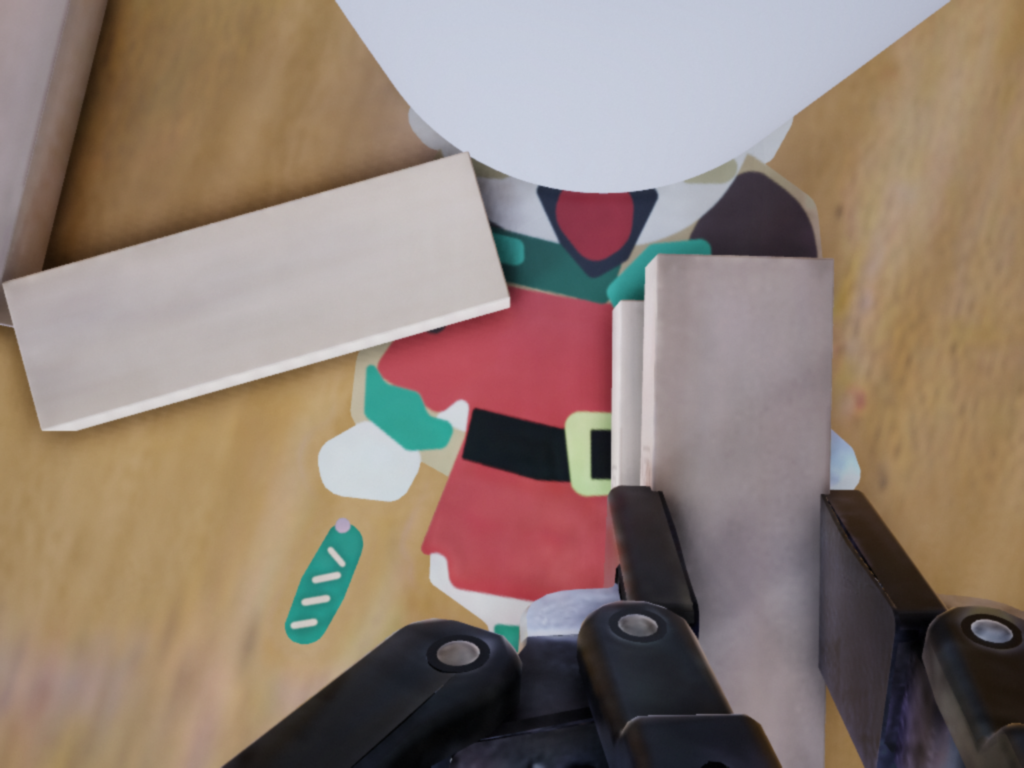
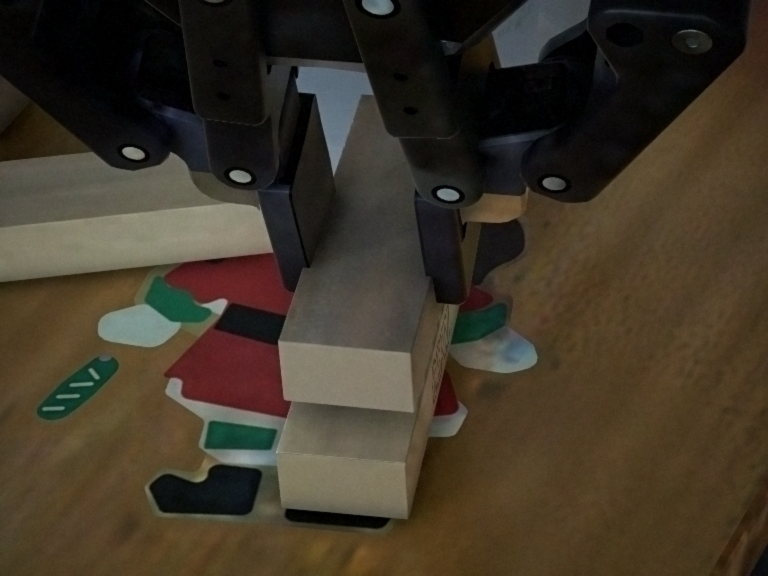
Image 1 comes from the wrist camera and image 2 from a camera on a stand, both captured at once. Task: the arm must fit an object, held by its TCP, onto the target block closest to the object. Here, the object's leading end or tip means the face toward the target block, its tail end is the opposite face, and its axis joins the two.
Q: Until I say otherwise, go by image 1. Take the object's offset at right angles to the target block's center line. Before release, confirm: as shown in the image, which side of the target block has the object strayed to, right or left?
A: Right
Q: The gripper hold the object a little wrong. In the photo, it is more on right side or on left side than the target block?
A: Right side
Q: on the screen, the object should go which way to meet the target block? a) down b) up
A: a
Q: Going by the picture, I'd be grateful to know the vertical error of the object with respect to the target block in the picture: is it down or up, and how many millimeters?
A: Up, 3 mm
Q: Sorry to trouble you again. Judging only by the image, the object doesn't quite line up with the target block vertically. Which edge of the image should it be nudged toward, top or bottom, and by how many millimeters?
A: Bottom, 3 mm
